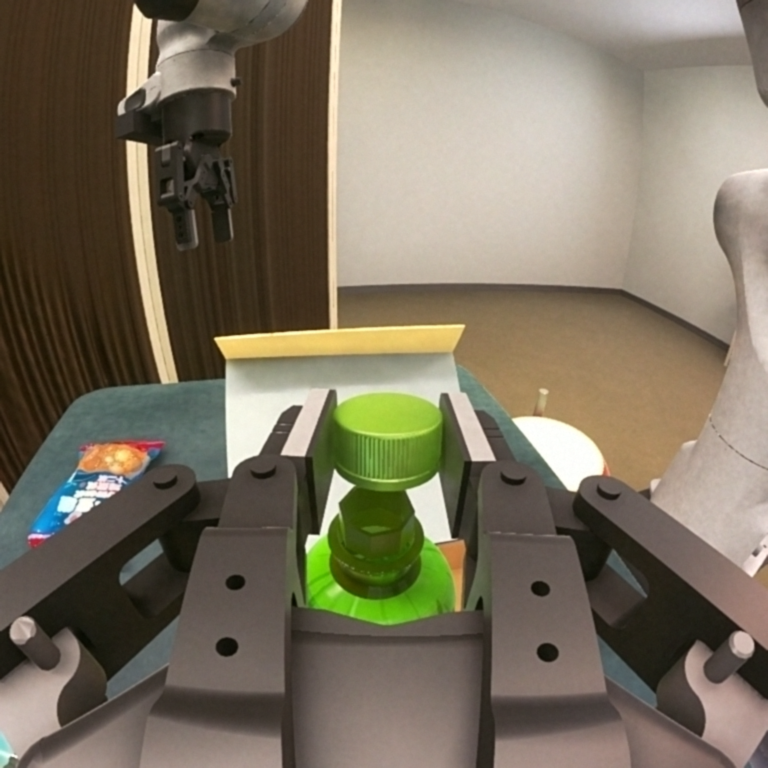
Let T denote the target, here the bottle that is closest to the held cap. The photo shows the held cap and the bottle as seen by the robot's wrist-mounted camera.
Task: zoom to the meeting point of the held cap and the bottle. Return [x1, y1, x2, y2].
[280, 420, 530, 670]
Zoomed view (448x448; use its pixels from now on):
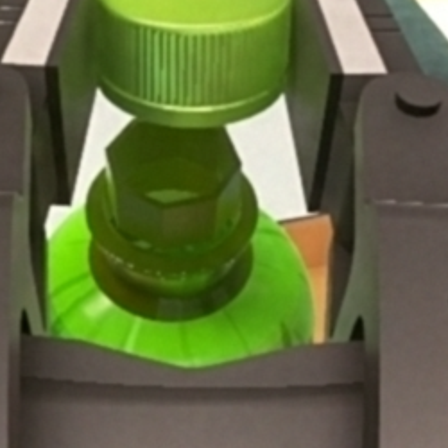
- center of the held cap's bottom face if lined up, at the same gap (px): x=175, y=67
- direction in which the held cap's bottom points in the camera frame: [-0.02, 0.94, 0.33]
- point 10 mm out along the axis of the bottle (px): x=173, y=117
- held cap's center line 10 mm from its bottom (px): x=192, y=17
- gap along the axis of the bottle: 21.2 mm
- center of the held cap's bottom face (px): x=191, y=73
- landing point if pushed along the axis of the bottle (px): x=187, y=163

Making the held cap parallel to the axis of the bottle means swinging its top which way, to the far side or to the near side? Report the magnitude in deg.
near side, 10 degrees

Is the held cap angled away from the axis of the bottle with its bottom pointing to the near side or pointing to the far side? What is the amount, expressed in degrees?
near side, 10 degrees
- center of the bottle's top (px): x=173, y=156
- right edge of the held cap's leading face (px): x=285, y=75
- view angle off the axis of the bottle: 43 degrees

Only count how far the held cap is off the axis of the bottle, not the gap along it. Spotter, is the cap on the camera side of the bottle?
Yes

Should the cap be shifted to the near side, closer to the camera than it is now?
No
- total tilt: 10 degrees
